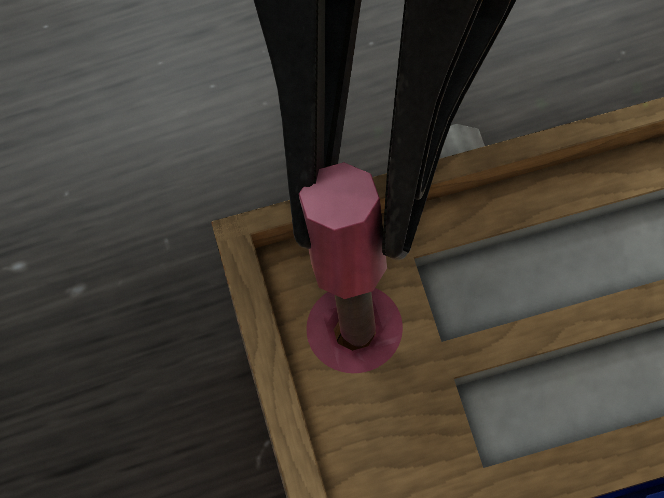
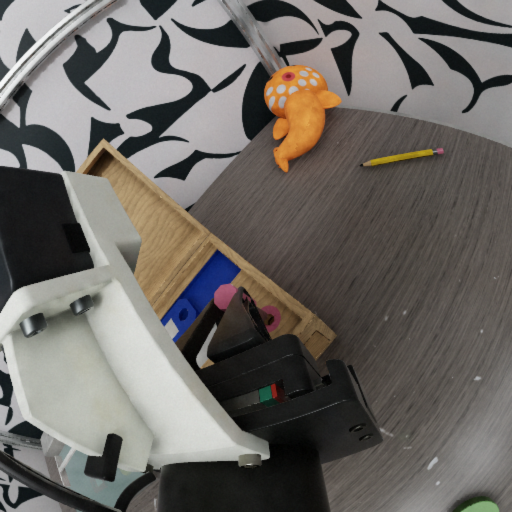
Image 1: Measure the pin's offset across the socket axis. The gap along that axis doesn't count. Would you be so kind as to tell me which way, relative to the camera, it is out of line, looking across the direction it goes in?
Toward the camera
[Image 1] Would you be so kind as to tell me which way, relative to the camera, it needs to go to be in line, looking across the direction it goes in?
Away from the camera
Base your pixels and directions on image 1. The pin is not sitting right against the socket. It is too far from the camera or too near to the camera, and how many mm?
Too near to the camera, by 2.7 mm.
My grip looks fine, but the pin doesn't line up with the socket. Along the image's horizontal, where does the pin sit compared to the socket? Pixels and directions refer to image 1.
To the right of it.
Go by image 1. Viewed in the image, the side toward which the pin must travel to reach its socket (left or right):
Left
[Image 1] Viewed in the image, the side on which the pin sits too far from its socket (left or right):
Right
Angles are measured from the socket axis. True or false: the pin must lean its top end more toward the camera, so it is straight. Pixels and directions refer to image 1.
True
